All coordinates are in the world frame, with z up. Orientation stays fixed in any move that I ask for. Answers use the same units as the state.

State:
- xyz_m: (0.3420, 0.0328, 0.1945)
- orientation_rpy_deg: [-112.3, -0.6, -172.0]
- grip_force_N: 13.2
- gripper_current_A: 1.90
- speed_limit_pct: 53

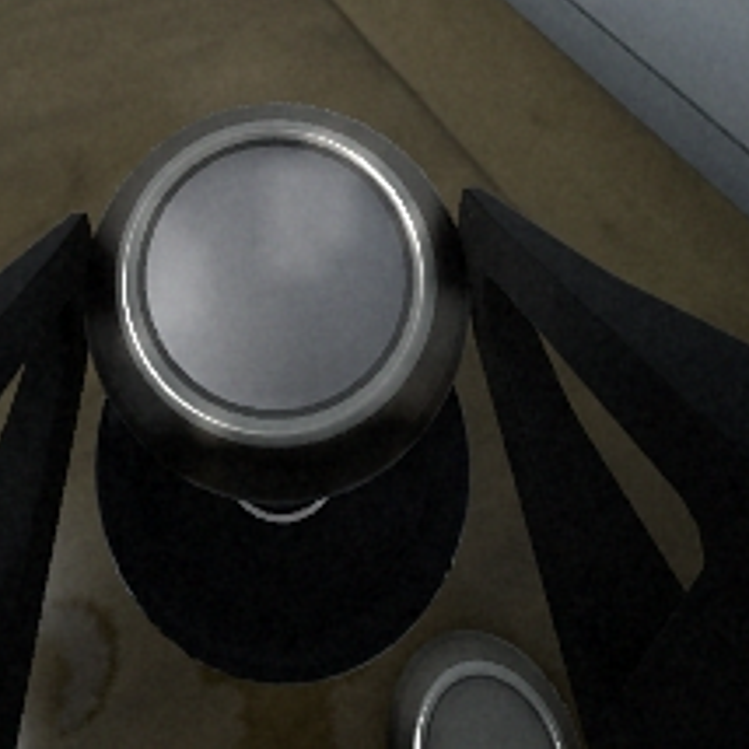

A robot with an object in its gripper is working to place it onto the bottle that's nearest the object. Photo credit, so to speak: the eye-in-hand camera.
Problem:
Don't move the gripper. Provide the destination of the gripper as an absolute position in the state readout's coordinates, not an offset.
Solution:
(0.3420, 0.0328, 0.1945)
